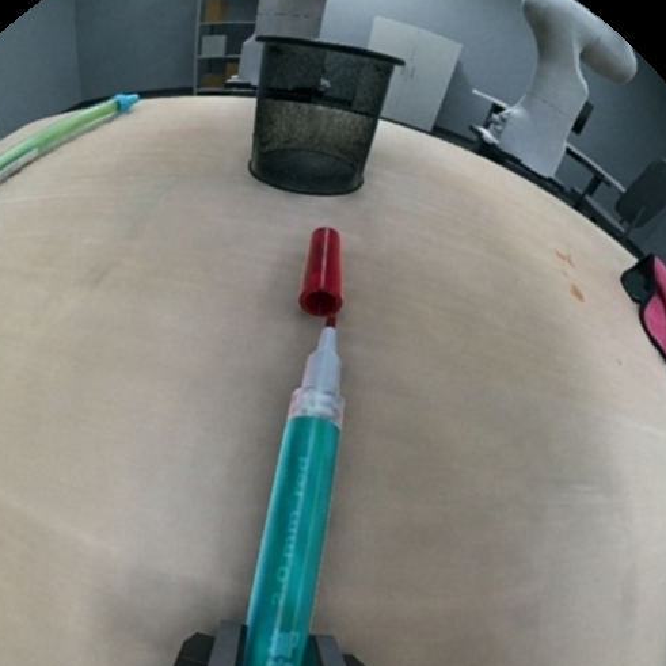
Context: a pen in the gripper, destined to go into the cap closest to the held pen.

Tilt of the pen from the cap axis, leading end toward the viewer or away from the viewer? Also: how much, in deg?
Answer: away, 1°
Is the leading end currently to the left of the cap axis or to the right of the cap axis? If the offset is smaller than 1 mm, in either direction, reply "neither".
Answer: right
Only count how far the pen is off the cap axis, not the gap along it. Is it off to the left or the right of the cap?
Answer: right
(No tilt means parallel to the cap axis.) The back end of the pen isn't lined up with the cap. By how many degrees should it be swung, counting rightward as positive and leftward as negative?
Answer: +5°
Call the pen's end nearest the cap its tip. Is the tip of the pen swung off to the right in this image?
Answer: Yes.
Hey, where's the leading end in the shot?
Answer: (331, 317)
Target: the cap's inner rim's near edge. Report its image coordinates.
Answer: (321, 291)
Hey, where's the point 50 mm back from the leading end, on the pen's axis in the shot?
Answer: (310, 448)
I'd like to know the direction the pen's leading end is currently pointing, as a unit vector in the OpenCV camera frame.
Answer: [0.16, -0.84, 0.52]
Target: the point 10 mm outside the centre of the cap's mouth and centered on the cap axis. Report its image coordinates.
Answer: (319, 322)
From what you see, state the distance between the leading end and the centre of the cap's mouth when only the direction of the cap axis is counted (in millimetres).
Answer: 7 mm
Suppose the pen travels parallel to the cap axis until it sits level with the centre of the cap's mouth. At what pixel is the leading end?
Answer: (332, 303)
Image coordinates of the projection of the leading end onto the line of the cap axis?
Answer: (319, 316)
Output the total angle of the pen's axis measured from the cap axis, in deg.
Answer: 5°
